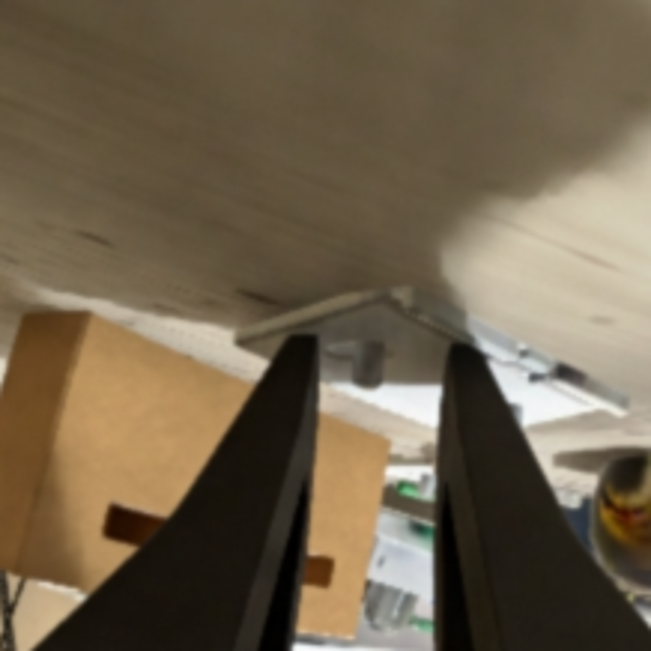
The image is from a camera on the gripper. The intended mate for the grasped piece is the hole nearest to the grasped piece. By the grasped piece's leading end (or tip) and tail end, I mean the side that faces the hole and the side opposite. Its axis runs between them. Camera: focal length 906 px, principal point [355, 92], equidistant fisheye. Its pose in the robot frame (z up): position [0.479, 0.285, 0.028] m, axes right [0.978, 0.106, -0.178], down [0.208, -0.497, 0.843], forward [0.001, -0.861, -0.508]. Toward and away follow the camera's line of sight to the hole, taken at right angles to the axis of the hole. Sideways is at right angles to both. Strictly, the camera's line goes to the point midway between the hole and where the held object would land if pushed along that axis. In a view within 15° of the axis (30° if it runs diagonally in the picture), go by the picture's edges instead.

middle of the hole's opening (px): [230, 551]
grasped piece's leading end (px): [360, 393]
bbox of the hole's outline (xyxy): [100, 499, 335, 589]
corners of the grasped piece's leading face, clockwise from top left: [235, 332], [461, 426], [461, 438], [232, 347]
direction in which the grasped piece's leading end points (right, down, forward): [-0.73, 0.37, 0.58]
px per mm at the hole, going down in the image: 6.3
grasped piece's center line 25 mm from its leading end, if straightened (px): [532, 389]
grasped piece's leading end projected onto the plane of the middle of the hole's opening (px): [211, 391]
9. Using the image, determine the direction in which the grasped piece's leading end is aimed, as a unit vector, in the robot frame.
[-0.63, -0.76, 0.15]
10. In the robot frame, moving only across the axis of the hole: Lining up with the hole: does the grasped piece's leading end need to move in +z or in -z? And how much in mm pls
+z, 23 mm
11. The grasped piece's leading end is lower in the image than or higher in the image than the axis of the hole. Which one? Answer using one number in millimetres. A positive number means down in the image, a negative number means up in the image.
-24
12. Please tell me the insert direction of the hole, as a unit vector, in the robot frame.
[-0.69, -0.72, 0.00]
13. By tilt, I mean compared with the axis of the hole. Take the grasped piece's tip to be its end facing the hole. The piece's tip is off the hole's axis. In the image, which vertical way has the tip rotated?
Down
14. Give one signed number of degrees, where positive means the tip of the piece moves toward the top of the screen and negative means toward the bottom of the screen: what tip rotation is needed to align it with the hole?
9.0
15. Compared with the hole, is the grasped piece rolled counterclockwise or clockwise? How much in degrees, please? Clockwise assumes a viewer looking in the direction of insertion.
clockwise, 0.4 degrees
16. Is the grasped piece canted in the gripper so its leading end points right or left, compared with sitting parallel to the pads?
left
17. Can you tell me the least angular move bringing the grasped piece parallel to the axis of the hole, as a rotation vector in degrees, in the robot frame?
[6, -6, -4]
